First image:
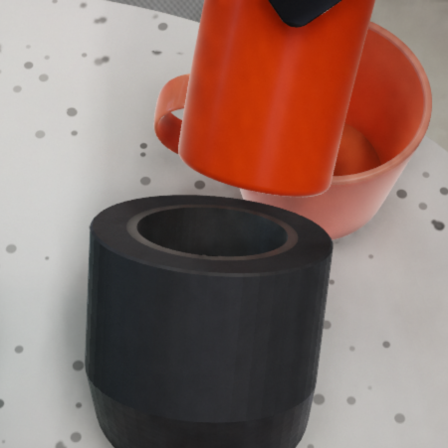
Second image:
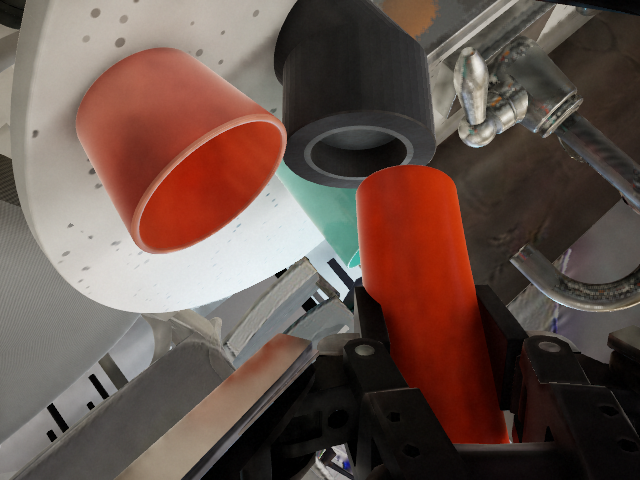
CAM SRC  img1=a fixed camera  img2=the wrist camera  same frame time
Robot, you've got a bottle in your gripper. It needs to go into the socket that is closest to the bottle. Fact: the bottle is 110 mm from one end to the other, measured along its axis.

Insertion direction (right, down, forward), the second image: [-0.01, -0.94, 0.35]
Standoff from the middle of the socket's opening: 19.0 mm
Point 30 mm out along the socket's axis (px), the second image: (361, 230)
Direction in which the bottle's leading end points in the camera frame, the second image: [0.01, -0.88, 0.47]
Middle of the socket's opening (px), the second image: (358, 155)
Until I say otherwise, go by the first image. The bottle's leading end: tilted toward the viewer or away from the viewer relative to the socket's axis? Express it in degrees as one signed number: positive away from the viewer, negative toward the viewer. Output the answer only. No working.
-1
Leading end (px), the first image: (253, 172)
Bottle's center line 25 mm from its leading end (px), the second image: (409, 256)
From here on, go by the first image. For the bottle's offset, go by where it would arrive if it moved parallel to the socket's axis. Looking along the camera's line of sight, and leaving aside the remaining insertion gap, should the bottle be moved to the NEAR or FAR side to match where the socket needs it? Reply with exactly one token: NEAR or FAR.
FAR
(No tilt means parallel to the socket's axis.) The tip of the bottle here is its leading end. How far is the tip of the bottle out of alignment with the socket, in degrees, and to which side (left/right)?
8 degrees, left
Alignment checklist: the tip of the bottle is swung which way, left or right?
left
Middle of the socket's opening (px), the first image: (212, 230)
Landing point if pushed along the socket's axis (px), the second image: (401, 143)
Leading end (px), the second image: (405, 191)
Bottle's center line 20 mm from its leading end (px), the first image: (274, 83)
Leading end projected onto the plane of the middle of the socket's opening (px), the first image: (245, 254)
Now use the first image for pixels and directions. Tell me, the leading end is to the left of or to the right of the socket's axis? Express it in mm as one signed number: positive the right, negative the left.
7.9
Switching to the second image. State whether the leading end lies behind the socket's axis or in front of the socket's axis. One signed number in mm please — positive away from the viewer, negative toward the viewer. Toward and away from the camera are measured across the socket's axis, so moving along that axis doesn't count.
-6.1
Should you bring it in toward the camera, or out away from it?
Out away from it
